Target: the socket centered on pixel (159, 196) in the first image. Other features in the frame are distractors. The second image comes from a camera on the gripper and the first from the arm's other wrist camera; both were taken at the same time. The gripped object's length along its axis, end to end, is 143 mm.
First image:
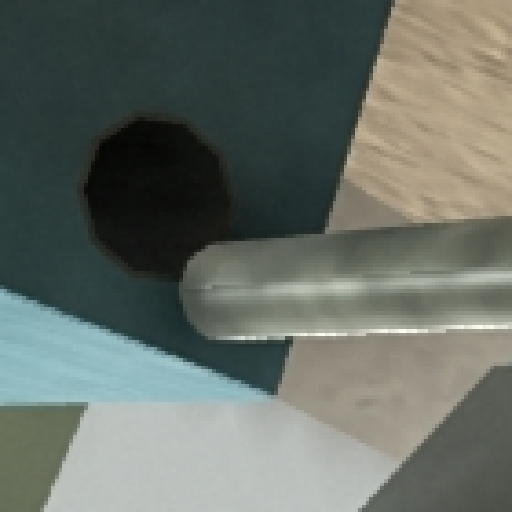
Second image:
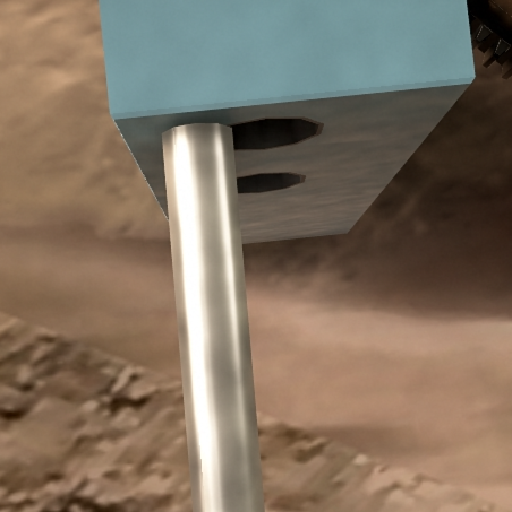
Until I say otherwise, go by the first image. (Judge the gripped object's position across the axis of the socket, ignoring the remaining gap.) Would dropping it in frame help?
No

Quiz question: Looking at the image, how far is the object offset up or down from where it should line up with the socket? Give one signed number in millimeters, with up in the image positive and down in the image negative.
-9.1 mm

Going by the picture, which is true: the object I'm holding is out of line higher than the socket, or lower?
lower

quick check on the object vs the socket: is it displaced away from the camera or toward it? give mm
away from the camera, 4.9 mm

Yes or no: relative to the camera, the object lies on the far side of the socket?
Yes
